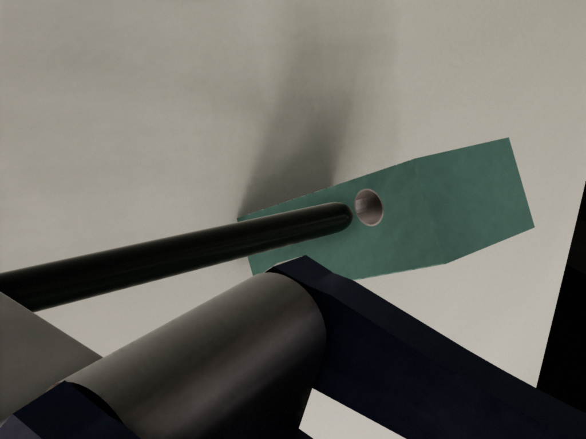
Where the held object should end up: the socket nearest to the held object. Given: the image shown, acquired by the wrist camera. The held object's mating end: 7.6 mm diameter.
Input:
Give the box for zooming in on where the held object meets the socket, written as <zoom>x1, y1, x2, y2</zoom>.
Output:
<zoom>250, 130, 410, 290</zoom>
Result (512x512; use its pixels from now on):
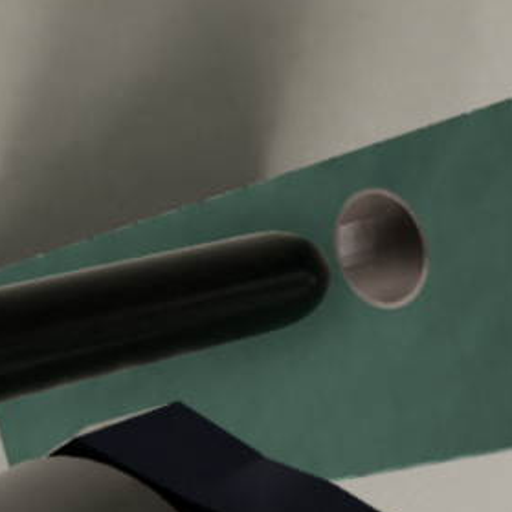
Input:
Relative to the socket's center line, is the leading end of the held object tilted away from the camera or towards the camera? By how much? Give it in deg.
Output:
Away, 7°
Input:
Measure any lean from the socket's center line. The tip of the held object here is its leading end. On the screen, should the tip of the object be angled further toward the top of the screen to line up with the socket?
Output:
Yes
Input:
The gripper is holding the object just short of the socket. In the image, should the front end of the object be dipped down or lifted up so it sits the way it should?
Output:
up
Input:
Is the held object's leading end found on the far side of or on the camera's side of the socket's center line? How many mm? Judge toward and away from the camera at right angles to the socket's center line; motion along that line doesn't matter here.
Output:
Far side, 2 mm
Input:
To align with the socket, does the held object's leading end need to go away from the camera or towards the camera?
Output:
Towards
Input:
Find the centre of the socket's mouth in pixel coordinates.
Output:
(380, 248)
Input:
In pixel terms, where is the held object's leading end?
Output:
(316, 269)
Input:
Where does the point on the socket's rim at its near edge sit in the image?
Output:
(421, 237)
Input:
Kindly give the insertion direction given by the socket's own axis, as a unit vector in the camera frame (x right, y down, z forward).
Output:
[0.72, -0.20, 0.66]
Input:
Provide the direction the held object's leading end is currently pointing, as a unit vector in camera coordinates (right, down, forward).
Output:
[0.65, -0.15, 0.74]
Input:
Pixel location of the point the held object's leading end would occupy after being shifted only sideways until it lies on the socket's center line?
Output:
(334, 261)
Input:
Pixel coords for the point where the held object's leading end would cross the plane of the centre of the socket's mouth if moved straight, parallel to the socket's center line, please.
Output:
(362, 256)
